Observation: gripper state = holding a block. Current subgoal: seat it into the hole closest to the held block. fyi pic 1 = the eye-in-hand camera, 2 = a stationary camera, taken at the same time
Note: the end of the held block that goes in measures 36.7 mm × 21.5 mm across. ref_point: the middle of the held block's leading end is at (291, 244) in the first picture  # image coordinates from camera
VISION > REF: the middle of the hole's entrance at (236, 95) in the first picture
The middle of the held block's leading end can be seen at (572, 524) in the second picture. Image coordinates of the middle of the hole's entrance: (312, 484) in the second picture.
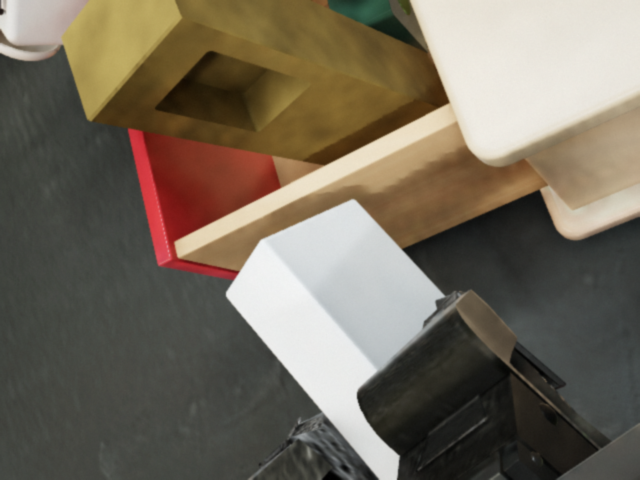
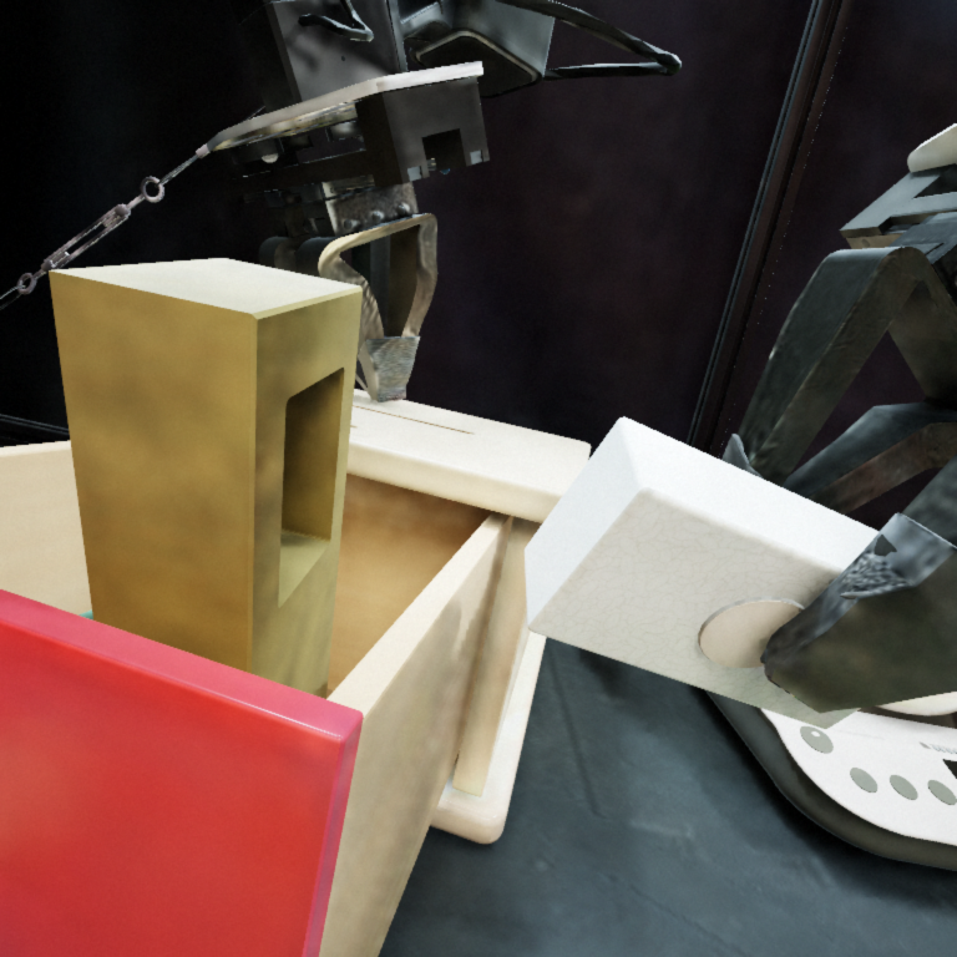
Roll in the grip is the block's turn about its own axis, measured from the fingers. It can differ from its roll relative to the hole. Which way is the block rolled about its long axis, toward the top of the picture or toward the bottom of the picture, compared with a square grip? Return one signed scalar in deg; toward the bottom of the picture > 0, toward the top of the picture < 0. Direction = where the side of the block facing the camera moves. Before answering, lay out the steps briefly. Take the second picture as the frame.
Across its leading end, its midline runs from (523, 587) to (631, 446)
Square in the fingers, that would run from (526, 607) to (622, 432)
So it's rolled about 18° toward the bottom of the picture
Answer: +18

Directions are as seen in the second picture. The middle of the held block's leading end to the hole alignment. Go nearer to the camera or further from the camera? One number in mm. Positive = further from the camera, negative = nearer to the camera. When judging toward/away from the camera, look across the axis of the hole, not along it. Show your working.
The second picture: leading end at (572, 524), hole at (312, 484)
The first picture: leading end at (291, 244), hole at (236, 95)
Let g be the gap along the axis, d the offset away from the second picture's camera, and s the offset downward in the second picture
s ≈ -3.6 mm
In the second picture it looks 44.5 mm out along the axis: 0.94 g + 0.33 d + 0.01 s = 44.5
In the first picture it looks -1.5 mm across the axis (right is positive): 0.99 d + 0.15 s = -1.5
Solving: g = 47.7 mm, d = -1.0 mm
Answer: +1.0

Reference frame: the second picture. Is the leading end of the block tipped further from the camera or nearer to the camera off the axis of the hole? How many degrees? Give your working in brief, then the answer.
If it were straight, the block would be seen about 96° from end-on
It's seen about 114° from end-on
Its back end leans 114 - 96 = 18° further from the camera, so its leading end points nearer to the camera
Answer: 18 degrees nearer

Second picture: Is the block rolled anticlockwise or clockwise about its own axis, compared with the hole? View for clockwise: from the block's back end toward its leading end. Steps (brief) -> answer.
Across its leading end, its midline runs from (523, 587) to (631, 446)
Matched to the hole, that would run from (525, 600) to (626, 436)
So it's rolled about 11° anticlockwise
Answer: anticlockwise
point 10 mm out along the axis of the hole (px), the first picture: (248, 125)
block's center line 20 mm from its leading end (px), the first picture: (344, 304)
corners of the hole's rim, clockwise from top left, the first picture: (208, 49), (313, 83), (258, 132), (153, 109)
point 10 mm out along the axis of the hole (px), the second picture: (364, 497)
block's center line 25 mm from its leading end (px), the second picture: (688, 569)
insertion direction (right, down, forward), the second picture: [-0.97, -0.22, 0.07]
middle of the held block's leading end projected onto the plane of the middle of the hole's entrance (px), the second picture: (315, 465)
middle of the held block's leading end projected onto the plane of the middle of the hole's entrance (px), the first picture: (228, 91)
